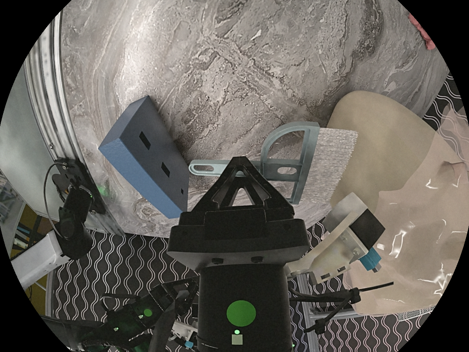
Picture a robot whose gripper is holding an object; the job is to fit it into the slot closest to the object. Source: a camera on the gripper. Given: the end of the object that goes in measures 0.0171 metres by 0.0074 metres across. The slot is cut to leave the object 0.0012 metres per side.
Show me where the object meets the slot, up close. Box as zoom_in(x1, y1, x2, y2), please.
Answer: zoom_in(140, 120, 240, 220)
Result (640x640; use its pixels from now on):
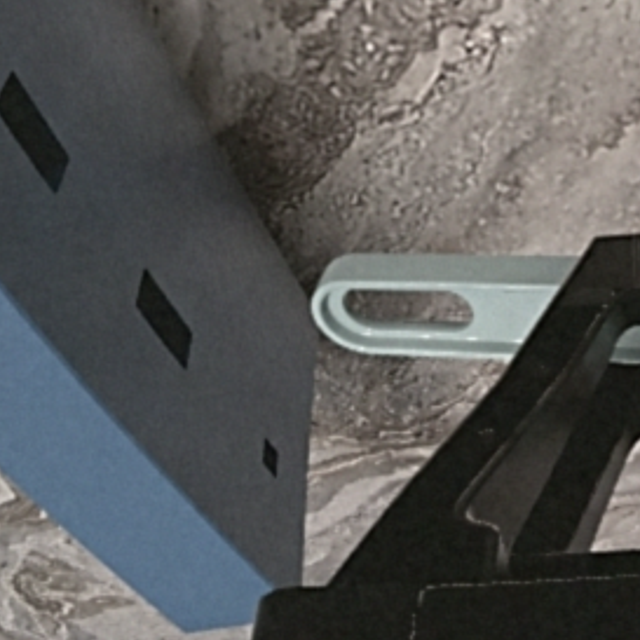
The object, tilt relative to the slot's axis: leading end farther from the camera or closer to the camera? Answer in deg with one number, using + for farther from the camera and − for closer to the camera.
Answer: +10
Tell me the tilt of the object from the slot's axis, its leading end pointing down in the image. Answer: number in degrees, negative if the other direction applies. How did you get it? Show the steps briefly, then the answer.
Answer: Leading end at x=320, y=303
30 mm back along its center line: x=485, y=308
If it were straight, that would be at x=488, y=263
The difference has a component of 42.3 px down in the image
At about 6.14 px/mm, that's 42.3 / 6.14 = 6.9 mm
Its rear end leans asin(6.9 / 30) = 13° that way, so its leading end points up in the image
So: -13
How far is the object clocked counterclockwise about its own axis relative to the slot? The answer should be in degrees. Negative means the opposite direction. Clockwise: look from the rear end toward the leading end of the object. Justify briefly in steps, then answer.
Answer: Across its leading end, its midline runs from x=311, y=282 to x=328, y=323
Matched to the slot, that would run from x=310, y=284 to x=329, y=321
So it's rolled about 5° clockwise
So: -5
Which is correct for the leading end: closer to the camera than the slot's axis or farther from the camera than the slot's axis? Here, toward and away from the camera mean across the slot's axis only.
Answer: Closer
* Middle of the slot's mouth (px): x=165, y=320
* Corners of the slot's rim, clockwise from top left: x=144, y=265, x=193, y=333, x=186, y=372, x=134, y=305
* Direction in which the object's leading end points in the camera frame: [-0.98, -0.04, 0.21]
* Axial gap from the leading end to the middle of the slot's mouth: 31.8 mm
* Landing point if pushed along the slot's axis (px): x=160, y=343
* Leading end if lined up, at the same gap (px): x=322, y=280
